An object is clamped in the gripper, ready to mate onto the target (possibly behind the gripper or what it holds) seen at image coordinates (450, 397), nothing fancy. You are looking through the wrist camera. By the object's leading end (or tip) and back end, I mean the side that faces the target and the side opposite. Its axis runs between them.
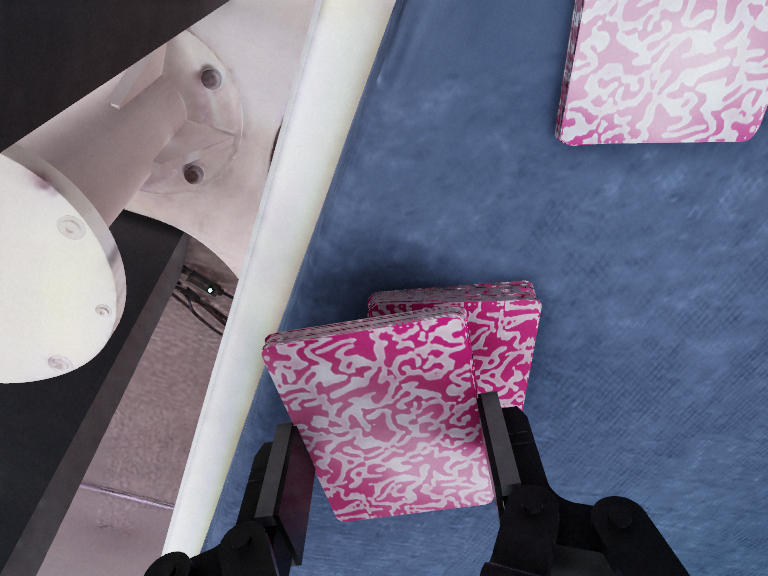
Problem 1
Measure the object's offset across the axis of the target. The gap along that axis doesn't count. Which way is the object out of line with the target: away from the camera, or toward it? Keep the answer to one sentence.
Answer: It is out of line toward the camera.

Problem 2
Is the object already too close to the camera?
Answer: Yes

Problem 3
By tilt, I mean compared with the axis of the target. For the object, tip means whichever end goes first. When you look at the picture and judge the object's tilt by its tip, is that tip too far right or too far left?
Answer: The tip is too far right.

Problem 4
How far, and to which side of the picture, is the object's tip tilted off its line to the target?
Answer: 3° to the right

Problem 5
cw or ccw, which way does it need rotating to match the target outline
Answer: cw

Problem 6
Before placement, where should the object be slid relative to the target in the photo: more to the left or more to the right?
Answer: It should be slid more to the right.
